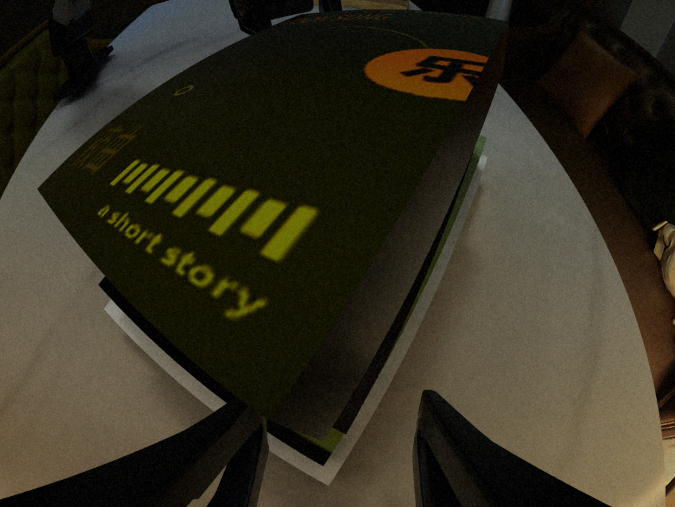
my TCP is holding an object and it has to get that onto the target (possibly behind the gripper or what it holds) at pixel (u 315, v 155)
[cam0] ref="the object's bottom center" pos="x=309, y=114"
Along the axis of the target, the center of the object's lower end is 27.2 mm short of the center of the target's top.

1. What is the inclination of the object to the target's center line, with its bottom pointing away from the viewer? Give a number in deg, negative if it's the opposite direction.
-9

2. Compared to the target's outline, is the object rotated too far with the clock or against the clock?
with

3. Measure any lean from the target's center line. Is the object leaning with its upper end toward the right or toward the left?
Its upper end is leaning toward the left.

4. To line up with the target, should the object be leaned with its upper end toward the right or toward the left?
Its upper end should be leaned toward the right.
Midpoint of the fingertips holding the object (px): x=308, y=36
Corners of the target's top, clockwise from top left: x=89, y=250, x=305, y=54, x=486, y=112, x=346, y=435
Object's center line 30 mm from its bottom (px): x=295, y=55
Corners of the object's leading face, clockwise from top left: x=74, y=232, x=308, y=48, x=504, y=66, x=323, y=441
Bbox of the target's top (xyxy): [89, 54, 486, 435]
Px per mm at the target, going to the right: 1.9
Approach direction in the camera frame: [-0.01, 0.48, 0.88]
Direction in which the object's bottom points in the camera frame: [0.17, 0.59, 0.79]
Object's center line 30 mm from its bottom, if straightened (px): x=307, y=57
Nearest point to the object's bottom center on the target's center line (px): x=314, y=113
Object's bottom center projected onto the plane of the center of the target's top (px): x=311, y=156
